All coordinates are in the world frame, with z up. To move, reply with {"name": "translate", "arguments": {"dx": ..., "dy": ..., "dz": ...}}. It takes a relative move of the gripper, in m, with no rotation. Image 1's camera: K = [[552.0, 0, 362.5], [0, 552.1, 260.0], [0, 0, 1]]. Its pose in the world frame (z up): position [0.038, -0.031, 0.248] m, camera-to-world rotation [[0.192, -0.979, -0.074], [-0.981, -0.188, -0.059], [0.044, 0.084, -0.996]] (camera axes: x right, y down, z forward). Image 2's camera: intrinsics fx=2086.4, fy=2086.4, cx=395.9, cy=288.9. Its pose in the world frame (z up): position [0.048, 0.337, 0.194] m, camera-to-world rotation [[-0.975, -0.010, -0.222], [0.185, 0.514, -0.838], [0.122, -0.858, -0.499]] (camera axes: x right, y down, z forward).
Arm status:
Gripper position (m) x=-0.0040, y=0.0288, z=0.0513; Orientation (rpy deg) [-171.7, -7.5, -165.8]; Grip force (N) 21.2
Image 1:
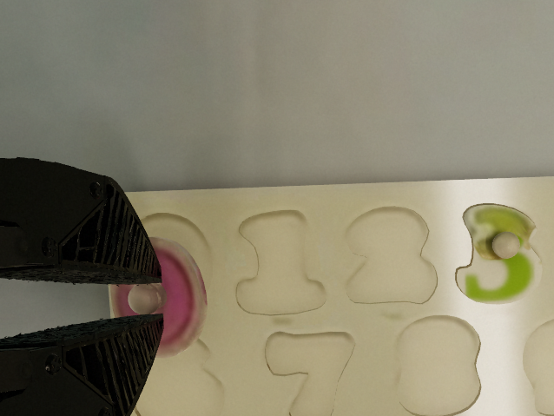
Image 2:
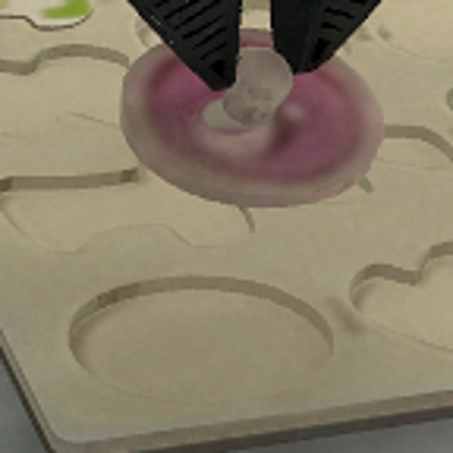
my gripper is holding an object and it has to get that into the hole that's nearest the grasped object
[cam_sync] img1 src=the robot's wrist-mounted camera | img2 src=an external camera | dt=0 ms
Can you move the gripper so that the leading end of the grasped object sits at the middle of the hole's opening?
{"name": "translate", "arguments": {"dx": 0.0068, "dy": 0.0096, "dz": -0.0356}}
